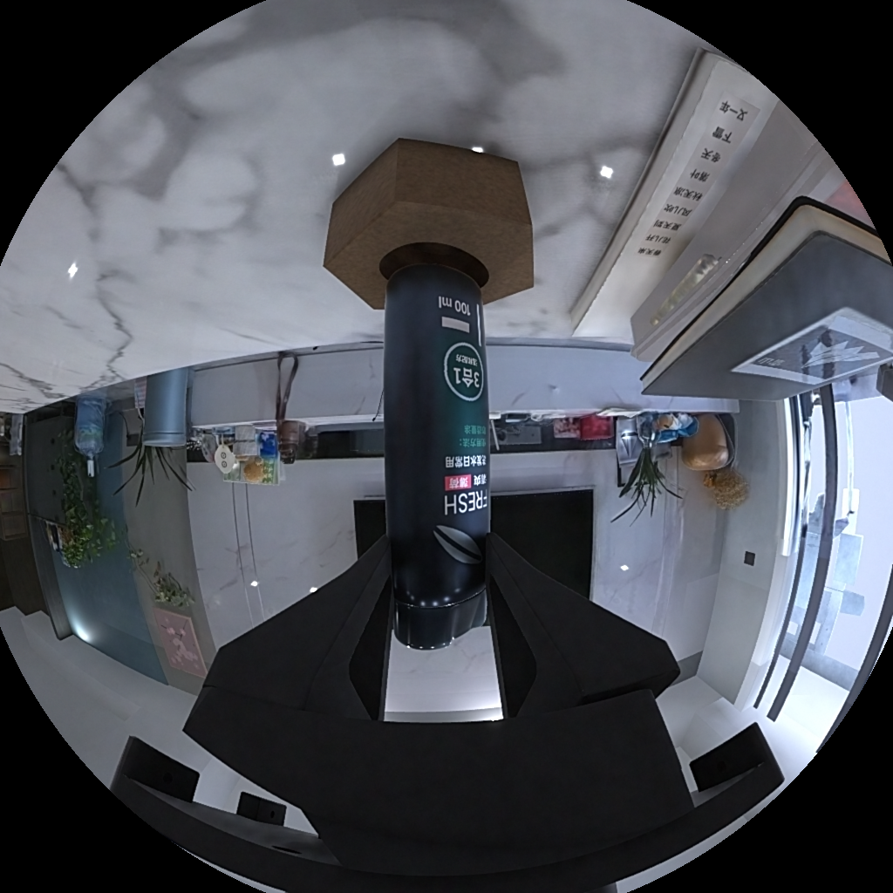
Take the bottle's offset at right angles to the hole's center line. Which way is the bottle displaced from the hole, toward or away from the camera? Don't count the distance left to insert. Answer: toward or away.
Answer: away

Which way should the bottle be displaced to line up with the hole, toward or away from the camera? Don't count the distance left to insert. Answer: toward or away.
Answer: toward

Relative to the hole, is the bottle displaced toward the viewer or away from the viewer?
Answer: Away from the viewer
